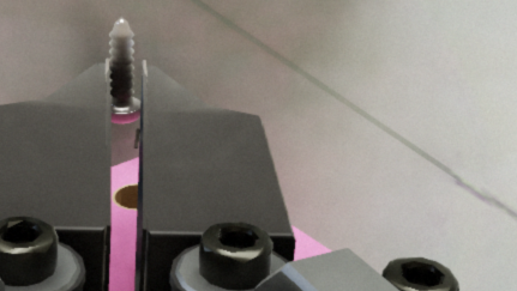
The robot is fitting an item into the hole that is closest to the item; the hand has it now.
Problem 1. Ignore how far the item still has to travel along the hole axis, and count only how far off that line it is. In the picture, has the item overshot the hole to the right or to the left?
It has overshot to the left.

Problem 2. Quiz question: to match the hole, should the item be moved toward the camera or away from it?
Away from it

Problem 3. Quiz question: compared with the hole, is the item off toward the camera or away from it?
Toward it

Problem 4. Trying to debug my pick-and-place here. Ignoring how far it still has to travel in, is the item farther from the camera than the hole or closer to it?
Closer
